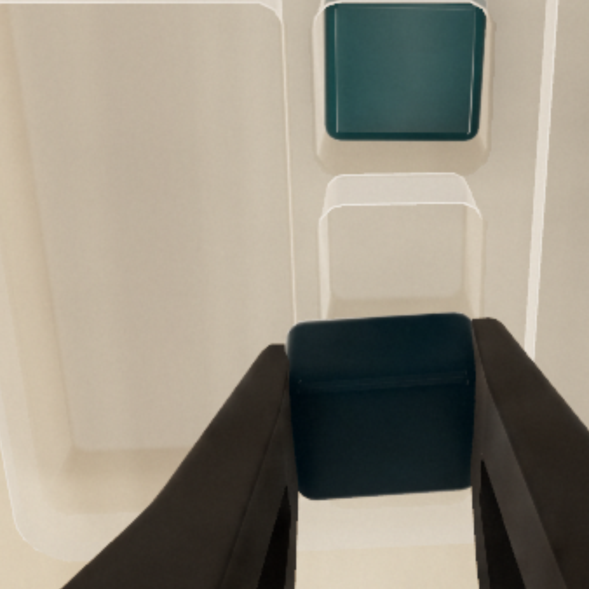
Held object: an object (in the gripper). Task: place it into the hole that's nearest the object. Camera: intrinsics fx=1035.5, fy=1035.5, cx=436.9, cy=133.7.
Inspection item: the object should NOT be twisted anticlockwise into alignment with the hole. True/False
True
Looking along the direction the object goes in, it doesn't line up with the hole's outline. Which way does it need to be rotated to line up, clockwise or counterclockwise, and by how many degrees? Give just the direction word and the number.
clockwise 3
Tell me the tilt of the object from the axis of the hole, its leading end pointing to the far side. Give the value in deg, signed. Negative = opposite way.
-11
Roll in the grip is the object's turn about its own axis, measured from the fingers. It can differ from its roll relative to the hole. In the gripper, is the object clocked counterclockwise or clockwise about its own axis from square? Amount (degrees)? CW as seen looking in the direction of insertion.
1° counterclockwise
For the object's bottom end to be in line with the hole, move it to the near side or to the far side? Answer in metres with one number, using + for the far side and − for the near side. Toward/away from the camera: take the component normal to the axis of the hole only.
0.0028
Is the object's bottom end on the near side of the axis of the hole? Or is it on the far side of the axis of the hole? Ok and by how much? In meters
0.0028 m to the near side
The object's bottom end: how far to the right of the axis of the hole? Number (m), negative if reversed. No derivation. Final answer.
-0.0031
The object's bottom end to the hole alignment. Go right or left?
right
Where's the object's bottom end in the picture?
[383, 372]
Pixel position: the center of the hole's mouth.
[401, 281]
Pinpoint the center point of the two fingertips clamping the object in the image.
[382, 372]
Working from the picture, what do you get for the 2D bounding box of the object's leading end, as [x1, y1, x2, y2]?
[285, 303, 472, 436]
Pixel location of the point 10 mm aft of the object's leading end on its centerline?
[386, 444]
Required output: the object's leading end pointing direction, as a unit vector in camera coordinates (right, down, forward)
[-0.08, -0.57, 0.82]
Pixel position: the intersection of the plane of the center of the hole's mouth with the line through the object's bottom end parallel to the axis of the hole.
[377, 265]
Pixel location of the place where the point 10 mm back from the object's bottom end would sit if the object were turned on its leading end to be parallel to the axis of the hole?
[386, 430]
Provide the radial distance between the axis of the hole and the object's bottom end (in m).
0.0042
